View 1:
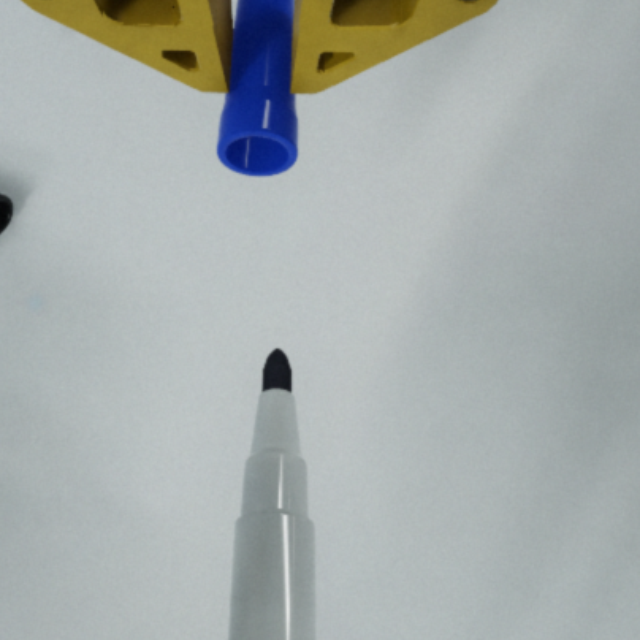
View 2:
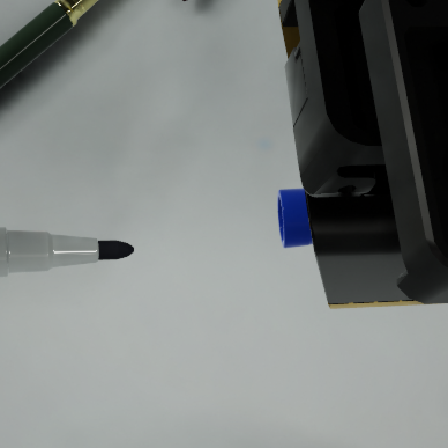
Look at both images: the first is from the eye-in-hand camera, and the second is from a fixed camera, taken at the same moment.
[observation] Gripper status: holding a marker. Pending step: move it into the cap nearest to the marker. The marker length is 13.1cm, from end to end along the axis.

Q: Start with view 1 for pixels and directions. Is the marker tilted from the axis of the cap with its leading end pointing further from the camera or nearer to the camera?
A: Further

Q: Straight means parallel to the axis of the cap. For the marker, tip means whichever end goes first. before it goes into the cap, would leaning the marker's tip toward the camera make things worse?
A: no

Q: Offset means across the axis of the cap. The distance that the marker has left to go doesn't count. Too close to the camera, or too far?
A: Too close.

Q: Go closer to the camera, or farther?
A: Farther.

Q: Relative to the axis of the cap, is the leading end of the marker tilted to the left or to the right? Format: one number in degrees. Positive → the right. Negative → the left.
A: -1

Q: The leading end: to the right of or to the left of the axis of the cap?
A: Right

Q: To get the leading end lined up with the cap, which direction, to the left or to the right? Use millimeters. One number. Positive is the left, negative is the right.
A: 5
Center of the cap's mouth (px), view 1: (257, 155)
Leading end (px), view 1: (277, 350)
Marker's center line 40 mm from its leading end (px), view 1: (272, 602)
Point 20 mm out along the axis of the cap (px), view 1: (250, 265)
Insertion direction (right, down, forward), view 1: [0.06, -0.98, 0.19]
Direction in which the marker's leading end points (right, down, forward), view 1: [0.04, -0.89, 0.45]
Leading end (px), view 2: (133, 249)
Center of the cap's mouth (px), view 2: (280, 219)
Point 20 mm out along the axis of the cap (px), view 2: (196, 227)
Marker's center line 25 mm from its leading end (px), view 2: (25, 251)
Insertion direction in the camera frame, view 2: [0.99, -0.09, -0.05]
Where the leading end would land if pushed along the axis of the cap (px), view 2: (283, 235)
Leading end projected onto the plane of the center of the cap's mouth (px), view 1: (287, 148)

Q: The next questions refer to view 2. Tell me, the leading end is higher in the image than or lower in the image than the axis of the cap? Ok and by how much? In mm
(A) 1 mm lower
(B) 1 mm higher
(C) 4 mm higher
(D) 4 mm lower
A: D

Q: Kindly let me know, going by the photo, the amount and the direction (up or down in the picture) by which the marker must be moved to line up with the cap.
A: Up, 4 mm
